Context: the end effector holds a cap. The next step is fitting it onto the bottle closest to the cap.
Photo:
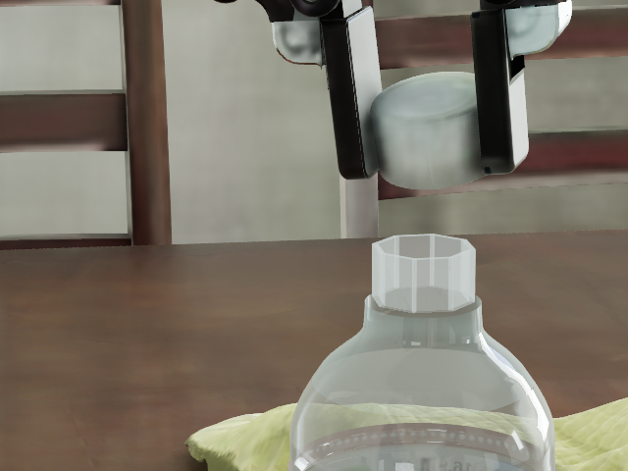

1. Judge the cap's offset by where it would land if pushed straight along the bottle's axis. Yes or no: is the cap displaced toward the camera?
Yes

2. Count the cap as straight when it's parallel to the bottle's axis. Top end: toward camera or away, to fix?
away

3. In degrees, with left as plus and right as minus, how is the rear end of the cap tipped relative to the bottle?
+8.9°

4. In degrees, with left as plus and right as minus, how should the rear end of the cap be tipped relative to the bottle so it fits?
-8.9°

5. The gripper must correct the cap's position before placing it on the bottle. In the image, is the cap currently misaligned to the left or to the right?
To the right

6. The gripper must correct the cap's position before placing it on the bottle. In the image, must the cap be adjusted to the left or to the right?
To the left
